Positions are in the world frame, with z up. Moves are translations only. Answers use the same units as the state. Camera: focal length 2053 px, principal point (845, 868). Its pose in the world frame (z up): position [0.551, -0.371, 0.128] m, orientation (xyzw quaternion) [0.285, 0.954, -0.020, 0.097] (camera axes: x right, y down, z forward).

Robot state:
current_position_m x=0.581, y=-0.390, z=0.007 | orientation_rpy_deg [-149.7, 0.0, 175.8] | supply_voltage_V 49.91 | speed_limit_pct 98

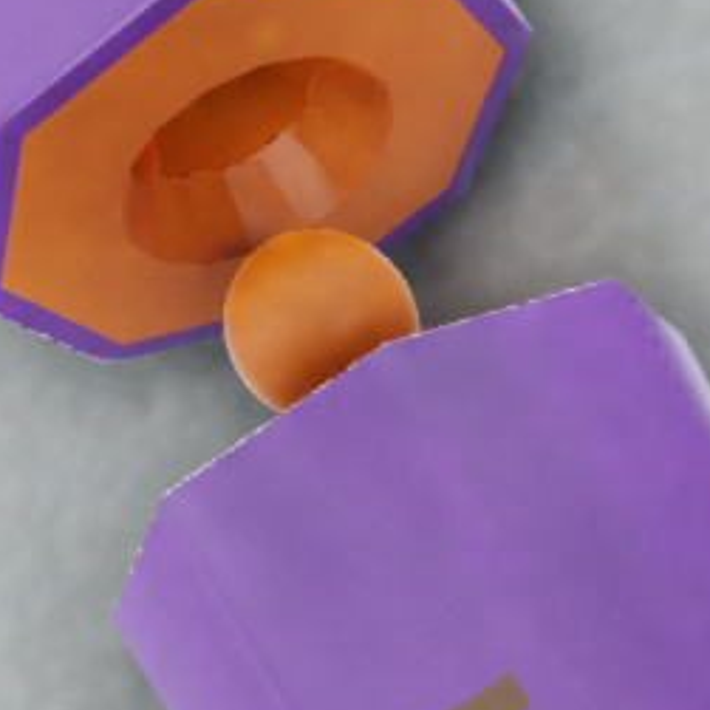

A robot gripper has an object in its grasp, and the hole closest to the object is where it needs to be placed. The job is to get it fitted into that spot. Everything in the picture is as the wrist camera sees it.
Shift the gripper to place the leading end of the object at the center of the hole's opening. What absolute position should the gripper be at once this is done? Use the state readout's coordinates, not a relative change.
x=0.579, y=-0.395, z=0.007
